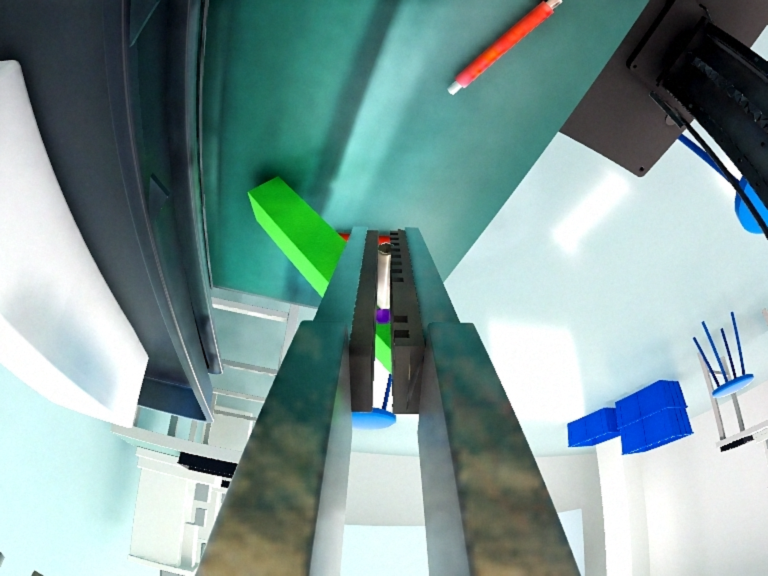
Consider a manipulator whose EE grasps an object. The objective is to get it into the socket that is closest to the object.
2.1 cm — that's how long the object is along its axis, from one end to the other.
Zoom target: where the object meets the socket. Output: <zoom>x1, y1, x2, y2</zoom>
<zoom>300, 230, 480, 410</zoom>
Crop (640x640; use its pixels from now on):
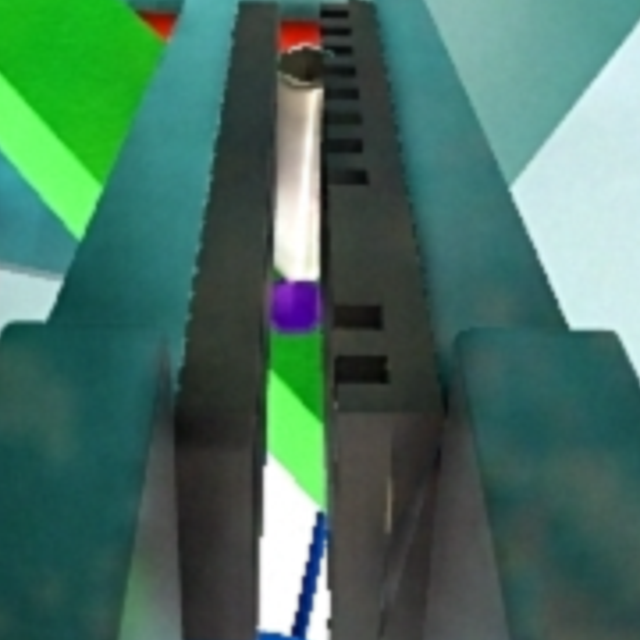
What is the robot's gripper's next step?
Swing the object's back end 3 deg toward the viewer, pivoting on its leading end. Move the object 0.5 cm away from the viewer. Then guide it straight in.
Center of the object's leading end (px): (301, 260)
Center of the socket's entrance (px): (294, 305)
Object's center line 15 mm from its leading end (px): (304, 129)
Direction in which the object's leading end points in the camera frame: [-0.01, 0.61, 0.79]
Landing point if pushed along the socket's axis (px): (298, 353)
